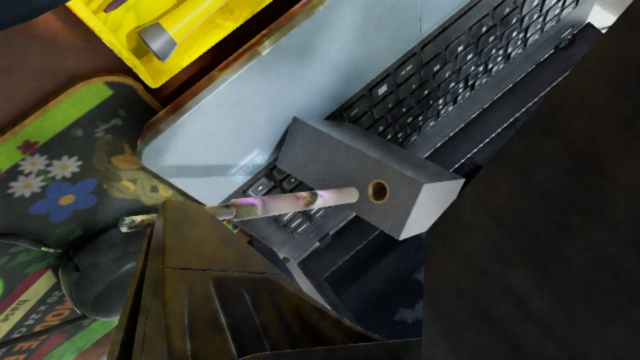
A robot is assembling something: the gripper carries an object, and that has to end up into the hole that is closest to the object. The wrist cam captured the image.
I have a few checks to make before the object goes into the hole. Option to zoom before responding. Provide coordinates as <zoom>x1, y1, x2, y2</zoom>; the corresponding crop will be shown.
<zoom>290, 150, 390, 250</zoom>
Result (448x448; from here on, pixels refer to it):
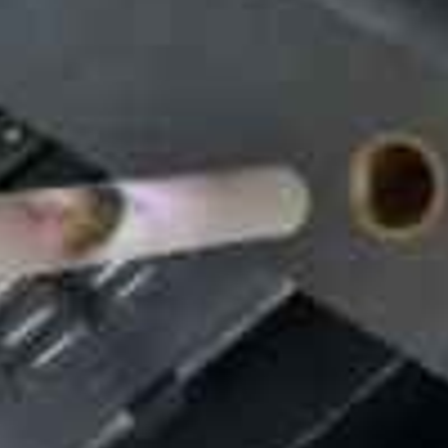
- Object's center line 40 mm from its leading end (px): (33, 232)
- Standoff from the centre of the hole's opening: 12.1 mm
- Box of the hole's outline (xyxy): [355, 141, 435, 229]
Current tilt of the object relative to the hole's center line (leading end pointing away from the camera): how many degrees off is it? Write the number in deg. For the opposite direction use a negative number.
1
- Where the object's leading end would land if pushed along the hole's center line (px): (344, 191)
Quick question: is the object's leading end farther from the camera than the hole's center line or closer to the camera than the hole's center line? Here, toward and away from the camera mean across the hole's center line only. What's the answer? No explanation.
Farther
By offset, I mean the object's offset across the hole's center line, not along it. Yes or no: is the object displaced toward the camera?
No
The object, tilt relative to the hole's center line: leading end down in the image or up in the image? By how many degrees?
0°
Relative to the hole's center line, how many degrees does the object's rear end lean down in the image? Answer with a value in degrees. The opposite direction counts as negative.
0
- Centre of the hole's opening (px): (394, 185)
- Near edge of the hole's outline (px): (434, 180)
